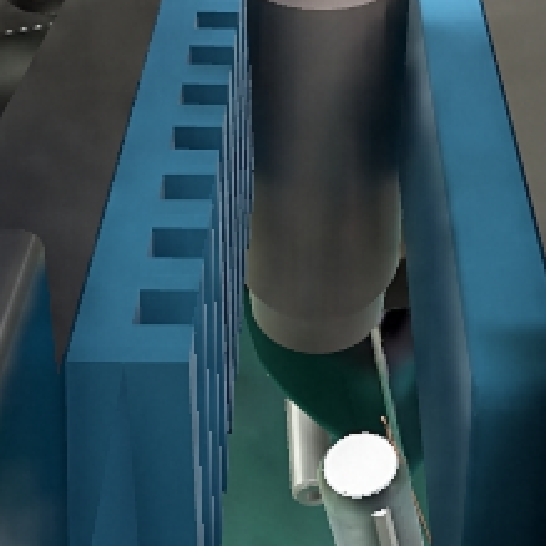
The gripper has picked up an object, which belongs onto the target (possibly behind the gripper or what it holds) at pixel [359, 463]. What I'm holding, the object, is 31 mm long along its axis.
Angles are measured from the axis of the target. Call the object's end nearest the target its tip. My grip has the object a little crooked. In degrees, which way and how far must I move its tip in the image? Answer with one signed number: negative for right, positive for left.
-9°
